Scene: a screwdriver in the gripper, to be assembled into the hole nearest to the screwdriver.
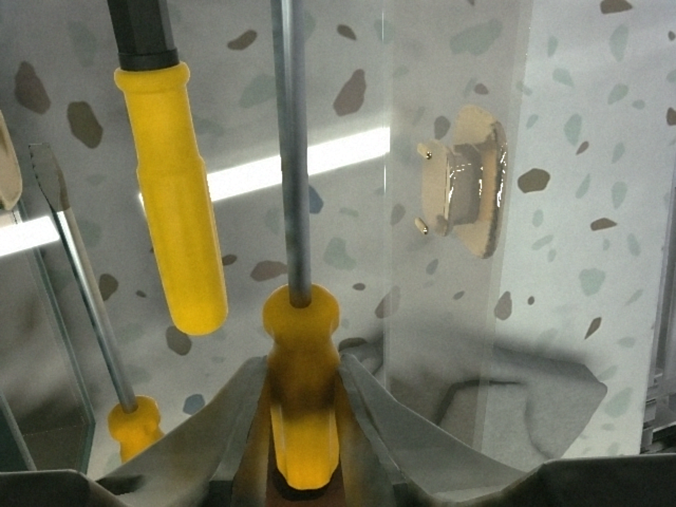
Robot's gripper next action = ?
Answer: Tilt the screwdriver's tail end 11.2° away from the camera, pivoting on its leading end. Move the screwdriver 1.8 mm left. Then push it straight in.
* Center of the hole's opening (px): (302, 475)
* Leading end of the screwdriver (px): (308, 464)
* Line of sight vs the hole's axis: 40.0°
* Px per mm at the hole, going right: 3.4
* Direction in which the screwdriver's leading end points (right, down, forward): [-0.01, 0.77, 0.64]
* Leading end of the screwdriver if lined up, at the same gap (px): (302, 465)
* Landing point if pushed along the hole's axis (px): (308, 474)
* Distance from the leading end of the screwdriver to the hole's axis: 1.8 mm
